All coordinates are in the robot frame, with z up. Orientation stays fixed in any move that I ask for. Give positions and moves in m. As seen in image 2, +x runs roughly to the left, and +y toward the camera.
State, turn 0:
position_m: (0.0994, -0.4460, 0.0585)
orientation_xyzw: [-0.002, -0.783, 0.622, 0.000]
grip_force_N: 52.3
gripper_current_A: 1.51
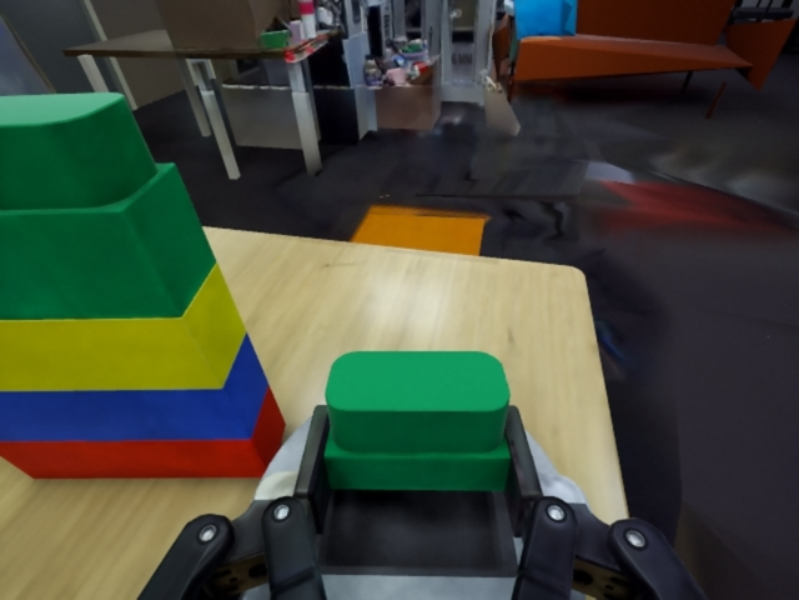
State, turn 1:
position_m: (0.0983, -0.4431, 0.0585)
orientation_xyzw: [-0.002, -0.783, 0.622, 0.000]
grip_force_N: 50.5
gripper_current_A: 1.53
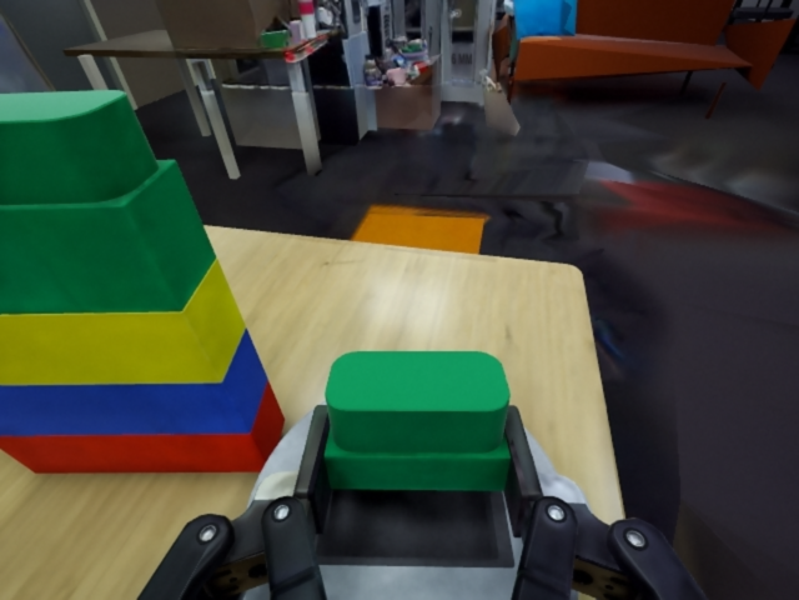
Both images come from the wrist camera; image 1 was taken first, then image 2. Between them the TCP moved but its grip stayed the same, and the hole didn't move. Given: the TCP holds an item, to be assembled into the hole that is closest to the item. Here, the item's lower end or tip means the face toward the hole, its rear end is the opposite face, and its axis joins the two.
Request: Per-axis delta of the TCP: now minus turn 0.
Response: (-0.0011, 0.0029, 0.0000)
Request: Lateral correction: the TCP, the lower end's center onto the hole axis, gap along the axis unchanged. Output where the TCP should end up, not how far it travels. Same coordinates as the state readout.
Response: (0.1024, -0.4288, 0.0585)
